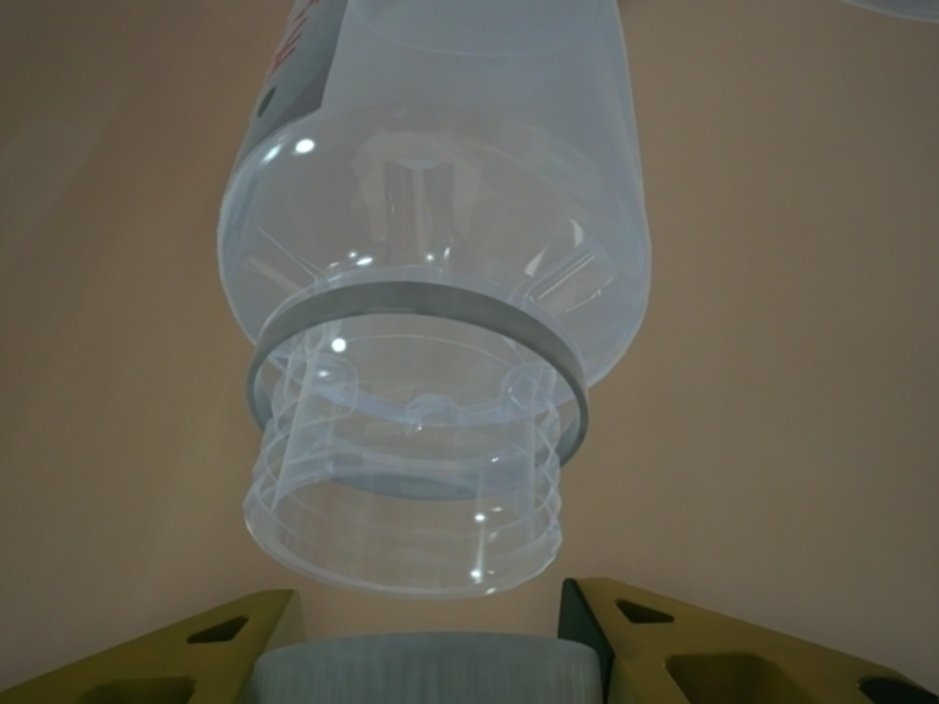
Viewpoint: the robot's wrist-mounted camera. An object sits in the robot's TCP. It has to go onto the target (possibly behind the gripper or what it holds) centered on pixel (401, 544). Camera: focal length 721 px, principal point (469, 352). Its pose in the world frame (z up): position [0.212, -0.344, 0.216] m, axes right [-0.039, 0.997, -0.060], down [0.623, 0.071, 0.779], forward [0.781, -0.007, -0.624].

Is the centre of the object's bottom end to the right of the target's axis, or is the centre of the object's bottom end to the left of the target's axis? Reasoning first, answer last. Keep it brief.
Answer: Leading end at (428, 662), target at (401, 544)
Gap along the axis ≈ 5.4 mm
Pushed straight on, it lands at (433, 610)
Its miss has a component of 38.5 px right
Scale that way ≈ 10.07 px/mm
Offset = 38.5 / 10.07 = 3.8 mm
Answer: right
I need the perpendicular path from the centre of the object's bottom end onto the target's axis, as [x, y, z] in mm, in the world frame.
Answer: [-16.7, -2.9, 0.0]
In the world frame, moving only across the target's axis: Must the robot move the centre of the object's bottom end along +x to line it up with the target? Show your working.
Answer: Move right ≈ -3.8 mm, along [0.06, 1.00, 0.00]
Move to the far side ≈ -16.5 mm, along [1.00, -0.06, 0.00]
x: -3.8 × 0.06 + -16.5 × 1.0 = -16.7 mm
Answer: no
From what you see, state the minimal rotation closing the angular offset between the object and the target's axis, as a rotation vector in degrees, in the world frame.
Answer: [5, -7, 0]
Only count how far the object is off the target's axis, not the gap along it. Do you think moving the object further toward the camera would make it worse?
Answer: No
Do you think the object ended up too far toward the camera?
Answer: No
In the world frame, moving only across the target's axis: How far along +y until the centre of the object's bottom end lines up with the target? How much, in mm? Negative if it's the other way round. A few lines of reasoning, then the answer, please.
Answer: Move right ≈ -3.8 mm, along [0.06, 1.00, 0.00]
Move to the far side ≈ -16.5 mm, along [1.00, -0.06, 0.00]
y: -3.8 × 1.0 + -16.5 × -0.06 = -2.8 mm
Answer: -2.8
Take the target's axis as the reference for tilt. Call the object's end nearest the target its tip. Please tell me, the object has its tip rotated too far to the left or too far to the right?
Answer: Too far to the left.
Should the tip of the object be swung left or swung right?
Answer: It should be swung right.
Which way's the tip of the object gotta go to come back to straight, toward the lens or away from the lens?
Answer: Away
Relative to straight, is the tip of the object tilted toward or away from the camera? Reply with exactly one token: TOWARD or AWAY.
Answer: TOWARD
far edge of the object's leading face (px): (421, 683)
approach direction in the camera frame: [0.06, -0.78, 0.62]
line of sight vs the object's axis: 82°
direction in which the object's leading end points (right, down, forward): [-0.03, -0.86, 0.52]
